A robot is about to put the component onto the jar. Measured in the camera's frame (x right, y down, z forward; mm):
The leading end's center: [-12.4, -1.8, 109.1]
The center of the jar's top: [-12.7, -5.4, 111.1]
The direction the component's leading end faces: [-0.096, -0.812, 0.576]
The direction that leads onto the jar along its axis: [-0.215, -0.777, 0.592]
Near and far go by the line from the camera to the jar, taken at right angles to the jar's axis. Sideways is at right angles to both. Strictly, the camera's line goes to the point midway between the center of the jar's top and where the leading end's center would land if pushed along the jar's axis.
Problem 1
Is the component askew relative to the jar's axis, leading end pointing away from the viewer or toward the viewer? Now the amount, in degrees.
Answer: 2° toward

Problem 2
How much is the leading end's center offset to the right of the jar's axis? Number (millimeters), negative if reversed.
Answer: -0.6

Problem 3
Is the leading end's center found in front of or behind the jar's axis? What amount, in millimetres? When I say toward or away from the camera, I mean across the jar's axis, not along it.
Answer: 0.6 mm behind

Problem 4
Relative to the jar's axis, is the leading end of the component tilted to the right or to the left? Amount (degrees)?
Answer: 7° right
